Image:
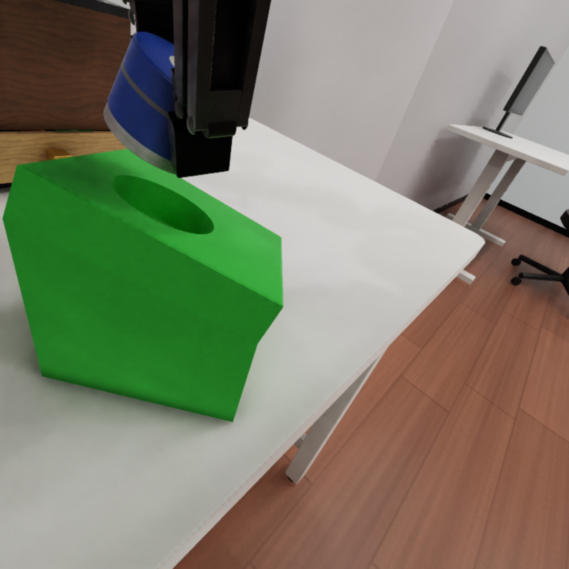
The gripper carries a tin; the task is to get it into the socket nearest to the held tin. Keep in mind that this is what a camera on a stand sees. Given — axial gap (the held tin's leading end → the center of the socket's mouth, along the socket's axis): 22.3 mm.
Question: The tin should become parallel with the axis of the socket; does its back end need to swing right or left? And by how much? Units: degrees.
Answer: Left, 4.5 degrees
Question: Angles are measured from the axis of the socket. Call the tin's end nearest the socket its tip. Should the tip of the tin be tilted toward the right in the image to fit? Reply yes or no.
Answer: yes
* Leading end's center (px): (157, 140)
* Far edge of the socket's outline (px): (171, 189)
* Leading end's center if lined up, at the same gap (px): (189, 155)
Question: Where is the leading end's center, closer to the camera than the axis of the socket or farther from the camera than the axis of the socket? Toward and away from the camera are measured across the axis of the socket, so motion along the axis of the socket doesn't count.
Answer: Closer
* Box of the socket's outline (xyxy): [111, 175, 213, 234]
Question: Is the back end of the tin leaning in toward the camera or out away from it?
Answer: toward
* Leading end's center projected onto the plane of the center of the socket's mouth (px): (135, 192)
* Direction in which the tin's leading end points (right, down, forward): [-0.62, 0.59, 0.51]
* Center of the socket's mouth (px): (166, 204)
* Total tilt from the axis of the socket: 15.0 degrees
